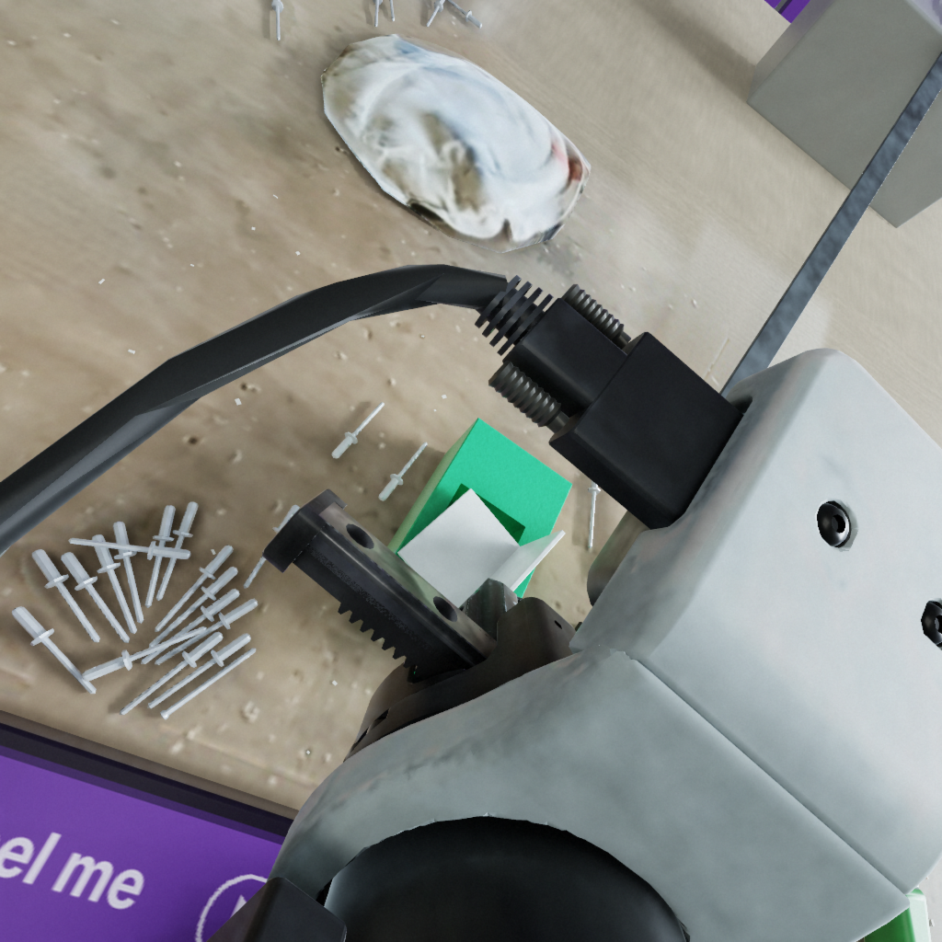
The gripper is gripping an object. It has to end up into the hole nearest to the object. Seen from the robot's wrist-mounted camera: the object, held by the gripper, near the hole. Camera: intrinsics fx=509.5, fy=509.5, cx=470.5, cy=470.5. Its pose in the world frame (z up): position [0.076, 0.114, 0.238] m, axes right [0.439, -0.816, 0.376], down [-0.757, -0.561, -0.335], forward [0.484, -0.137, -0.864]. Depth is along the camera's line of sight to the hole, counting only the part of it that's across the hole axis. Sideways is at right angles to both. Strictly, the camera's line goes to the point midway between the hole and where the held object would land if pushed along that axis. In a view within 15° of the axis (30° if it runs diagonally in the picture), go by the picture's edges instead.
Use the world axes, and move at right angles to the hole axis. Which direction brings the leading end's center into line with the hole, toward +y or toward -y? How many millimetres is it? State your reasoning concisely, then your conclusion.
Move toward the bottom of the picture ≈ -0.1 mm, along [-0.51, -0.86, 0.00]
Move away from the viewer ≈ 7.2 mm, along [0.86, -0.51, 0.00]
y: -0.1 × -0.86 + 7.2 × -0.51 = -3.6 mm
So: -y, 3.6 mm
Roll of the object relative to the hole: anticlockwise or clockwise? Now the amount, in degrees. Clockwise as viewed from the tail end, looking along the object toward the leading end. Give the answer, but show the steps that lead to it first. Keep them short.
Across its leading end, its midline runs from (434, 519) to (489, 584)
Matched to the hole, that would run from (427, 528) to (496, 574)
So it's rolled about 17° clockwise
So: clockwise, 17°
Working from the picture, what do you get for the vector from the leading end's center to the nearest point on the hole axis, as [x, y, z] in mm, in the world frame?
[6.3, -3.6, 0.0]
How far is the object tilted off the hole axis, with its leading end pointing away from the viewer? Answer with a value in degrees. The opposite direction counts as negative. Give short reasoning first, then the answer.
If it were straight, the object would be seen about 24° from end-on
It's seen about 25° from end-on
Its tail end leans 25 - 24 = 1° away from the viewer, so its leading end points toward the viewer
So: -1
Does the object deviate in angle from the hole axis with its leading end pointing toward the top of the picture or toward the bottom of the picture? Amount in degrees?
up, 1°
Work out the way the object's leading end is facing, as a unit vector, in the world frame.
[0.00, 0.03, -1.00]
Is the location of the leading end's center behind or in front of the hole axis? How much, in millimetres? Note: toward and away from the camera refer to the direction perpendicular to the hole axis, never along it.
in front, 7.2 mm
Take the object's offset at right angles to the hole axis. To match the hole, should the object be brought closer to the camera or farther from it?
Farther
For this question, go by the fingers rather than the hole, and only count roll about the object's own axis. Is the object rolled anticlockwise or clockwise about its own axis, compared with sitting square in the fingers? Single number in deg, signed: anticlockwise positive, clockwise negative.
-10
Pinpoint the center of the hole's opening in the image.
(472, 545)
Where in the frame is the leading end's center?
(462, 551)
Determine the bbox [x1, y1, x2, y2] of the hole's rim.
[412, 482, 525, 613]
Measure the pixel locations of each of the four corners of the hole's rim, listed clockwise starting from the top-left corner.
(461, 482), (525, 527), (484, 613), (412, 567)
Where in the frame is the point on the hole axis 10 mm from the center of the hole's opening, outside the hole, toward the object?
(481, 540)
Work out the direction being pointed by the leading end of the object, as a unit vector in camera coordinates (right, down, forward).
[-0.40, 0.32, 0.86]
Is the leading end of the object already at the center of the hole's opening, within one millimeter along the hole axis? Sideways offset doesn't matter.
no
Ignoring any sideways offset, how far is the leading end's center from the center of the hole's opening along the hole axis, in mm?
4.2 mm
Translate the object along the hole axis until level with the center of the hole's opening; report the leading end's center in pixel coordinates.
(458, 553)
